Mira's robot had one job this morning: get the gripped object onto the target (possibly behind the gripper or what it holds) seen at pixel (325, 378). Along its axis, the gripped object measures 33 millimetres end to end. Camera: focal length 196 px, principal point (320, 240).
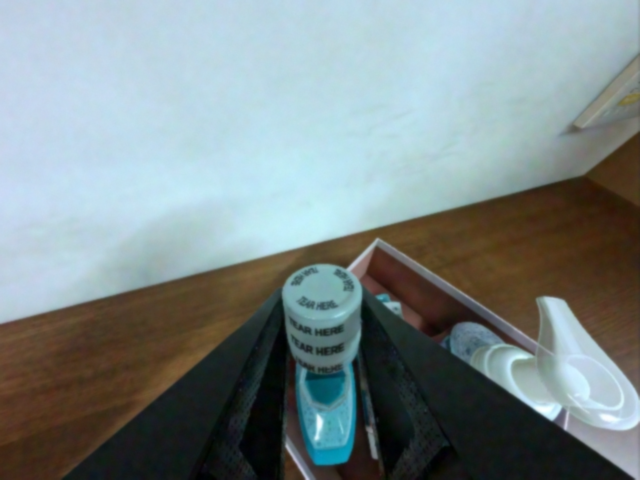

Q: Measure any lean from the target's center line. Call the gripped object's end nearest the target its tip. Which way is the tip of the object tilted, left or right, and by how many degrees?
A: Right, 2 degrees
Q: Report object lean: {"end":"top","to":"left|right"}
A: {"end":"top","to":"left"}
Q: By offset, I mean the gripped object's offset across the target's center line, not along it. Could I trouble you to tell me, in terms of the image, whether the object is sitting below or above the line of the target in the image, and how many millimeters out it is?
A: Above, 15 mm
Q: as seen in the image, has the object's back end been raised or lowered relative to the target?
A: it's been raised.
